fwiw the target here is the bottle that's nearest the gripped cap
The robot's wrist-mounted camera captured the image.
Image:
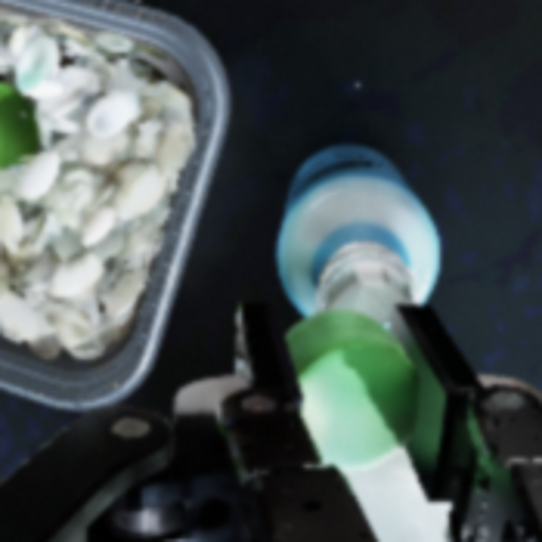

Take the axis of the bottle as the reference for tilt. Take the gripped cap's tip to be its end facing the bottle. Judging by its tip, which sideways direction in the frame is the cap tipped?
Left
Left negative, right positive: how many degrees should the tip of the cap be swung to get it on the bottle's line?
9.1°
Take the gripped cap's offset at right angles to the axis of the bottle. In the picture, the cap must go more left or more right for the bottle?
More right
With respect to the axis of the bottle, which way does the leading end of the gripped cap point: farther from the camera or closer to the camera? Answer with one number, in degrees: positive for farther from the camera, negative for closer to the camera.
-2.2
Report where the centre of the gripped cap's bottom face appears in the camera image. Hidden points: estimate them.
(335, 371)
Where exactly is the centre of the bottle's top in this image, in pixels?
(371, 324)
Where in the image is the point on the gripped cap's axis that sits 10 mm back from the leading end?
(345, 390)
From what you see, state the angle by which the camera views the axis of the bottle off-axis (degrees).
17.5
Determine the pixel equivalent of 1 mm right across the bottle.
4.5
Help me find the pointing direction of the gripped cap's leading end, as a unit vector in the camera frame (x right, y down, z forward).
[-0.03, -0.27, 0.96]
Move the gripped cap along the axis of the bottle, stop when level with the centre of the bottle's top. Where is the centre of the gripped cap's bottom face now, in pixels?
(333, 325)
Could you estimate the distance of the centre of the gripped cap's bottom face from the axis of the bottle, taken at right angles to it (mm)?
8.5
